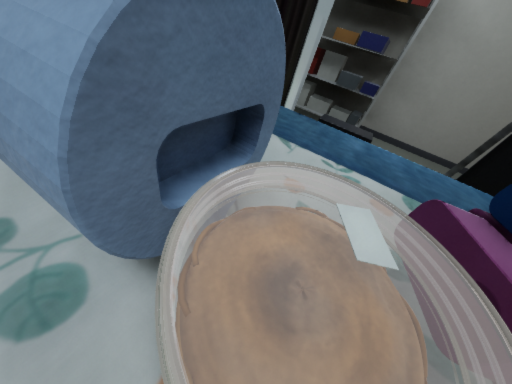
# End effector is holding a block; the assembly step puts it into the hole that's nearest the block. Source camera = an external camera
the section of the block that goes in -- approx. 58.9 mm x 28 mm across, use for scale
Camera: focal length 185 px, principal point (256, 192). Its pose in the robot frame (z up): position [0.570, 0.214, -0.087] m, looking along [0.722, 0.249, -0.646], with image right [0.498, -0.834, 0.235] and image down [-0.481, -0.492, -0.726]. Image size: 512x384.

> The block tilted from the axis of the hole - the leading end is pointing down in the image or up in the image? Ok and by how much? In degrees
5 degrees down

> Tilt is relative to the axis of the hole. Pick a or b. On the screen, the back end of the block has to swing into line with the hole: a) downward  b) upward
a

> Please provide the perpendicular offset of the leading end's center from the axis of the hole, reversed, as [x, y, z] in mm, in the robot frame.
[-11.7, 0.0, 5.7]

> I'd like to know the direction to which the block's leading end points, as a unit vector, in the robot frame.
[-0.21, 0.98, 0.03]

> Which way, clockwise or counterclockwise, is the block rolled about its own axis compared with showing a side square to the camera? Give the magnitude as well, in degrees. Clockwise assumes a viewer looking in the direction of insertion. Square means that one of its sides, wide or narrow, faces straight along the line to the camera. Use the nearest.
35 degrees counterclockwise

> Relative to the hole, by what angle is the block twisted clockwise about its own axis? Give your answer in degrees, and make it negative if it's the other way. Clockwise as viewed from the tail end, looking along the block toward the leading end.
3

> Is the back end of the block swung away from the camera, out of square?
Yes

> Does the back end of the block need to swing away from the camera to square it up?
No

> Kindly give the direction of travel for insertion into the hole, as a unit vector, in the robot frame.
[0.00, 1.00, 0.00]

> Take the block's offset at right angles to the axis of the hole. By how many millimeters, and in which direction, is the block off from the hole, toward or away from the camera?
12.9 mm away from the camera

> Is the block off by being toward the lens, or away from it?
Away from the lens, 12.9 mm.

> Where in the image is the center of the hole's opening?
(224, 150)

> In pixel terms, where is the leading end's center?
(437, 262)

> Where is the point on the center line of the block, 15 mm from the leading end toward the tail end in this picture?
(478, 279)

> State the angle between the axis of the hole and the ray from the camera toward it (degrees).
61

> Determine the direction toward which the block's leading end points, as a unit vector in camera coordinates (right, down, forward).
[-0.91, -0.40, 0.07]

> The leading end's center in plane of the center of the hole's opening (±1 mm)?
no

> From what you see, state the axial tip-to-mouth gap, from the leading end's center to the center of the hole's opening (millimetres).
91.8

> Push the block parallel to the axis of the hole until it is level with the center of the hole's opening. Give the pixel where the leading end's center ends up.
(237, 153)
